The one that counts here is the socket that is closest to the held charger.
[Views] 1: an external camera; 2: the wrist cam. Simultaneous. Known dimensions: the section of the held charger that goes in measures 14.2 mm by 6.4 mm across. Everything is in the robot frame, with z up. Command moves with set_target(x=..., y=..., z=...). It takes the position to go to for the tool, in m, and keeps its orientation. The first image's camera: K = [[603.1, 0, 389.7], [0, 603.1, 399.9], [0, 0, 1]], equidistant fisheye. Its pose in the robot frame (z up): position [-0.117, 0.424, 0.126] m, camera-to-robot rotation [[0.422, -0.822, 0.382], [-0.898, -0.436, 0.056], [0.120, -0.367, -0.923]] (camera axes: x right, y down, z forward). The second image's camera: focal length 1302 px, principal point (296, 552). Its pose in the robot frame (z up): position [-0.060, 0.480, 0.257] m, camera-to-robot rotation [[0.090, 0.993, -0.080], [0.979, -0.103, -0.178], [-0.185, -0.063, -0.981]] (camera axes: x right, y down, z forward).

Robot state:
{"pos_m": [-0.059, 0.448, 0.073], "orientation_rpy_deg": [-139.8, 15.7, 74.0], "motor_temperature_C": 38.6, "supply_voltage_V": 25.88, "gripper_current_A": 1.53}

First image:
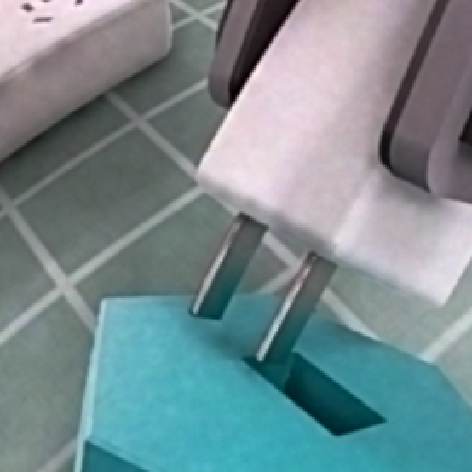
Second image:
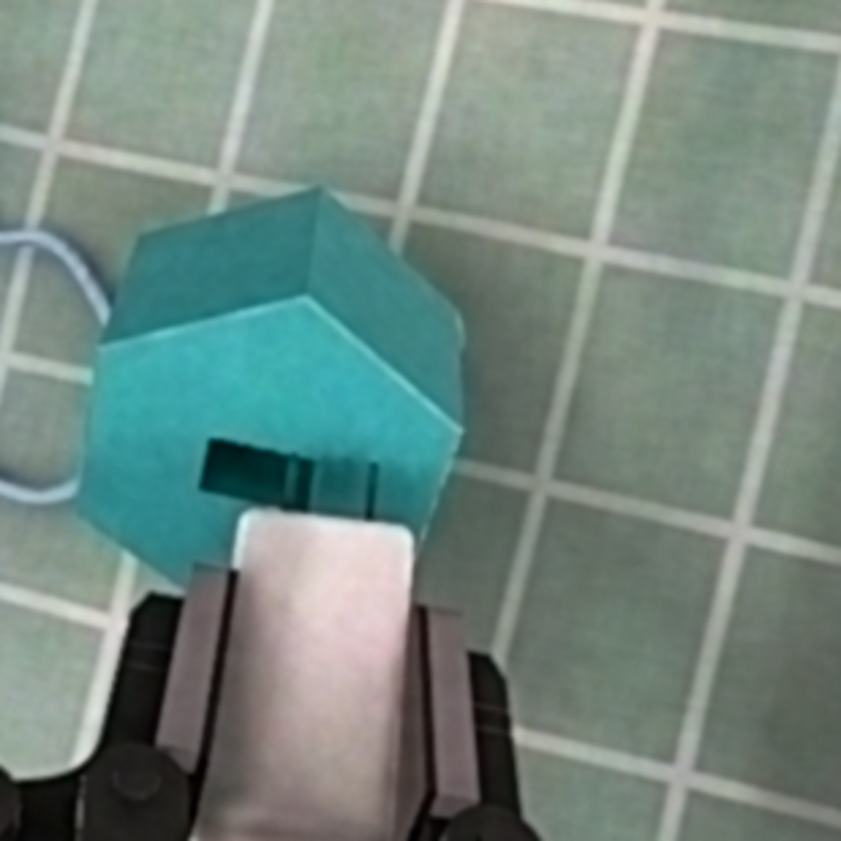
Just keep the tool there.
set_target(x=-0.059, y=0.448, z=0.073)

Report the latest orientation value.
[-139.8, 15.7, 74.0]
